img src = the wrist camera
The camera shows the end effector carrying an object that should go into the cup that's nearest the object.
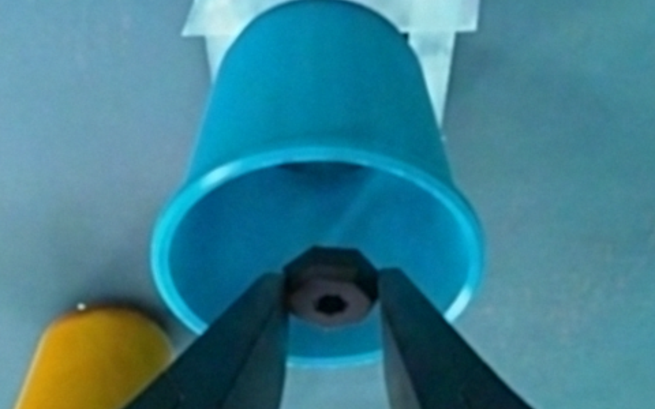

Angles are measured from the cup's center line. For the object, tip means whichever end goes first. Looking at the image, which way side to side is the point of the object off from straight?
Right
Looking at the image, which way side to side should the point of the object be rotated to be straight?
Left
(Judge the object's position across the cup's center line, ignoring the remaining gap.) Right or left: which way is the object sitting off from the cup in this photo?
right
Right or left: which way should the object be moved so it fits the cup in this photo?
left
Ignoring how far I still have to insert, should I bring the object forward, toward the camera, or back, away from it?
I should bring it back.
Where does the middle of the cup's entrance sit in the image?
[319, 276]
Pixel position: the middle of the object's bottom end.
[332, 275]
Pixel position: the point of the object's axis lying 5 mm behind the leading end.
[331, 296]
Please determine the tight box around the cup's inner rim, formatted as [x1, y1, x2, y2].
[164, 160, 473, 363]
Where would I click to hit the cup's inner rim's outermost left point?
[165, 277]
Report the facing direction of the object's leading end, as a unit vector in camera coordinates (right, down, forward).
[0.04, -0.68, 0.73]
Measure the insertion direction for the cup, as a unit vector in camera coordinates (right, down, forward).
[-0.01, -0.68, 0.74]
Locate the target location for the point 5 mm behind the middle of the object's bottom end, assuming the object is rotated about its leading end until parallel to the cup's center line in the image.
[332, 296]
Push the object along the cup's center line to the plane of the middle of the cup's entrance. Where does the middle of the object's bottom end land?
[331, 243]
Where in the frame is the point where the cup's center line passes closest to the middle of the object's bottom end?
[319, 308]
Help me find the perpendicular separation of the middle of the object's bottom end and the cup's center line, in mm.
10.4
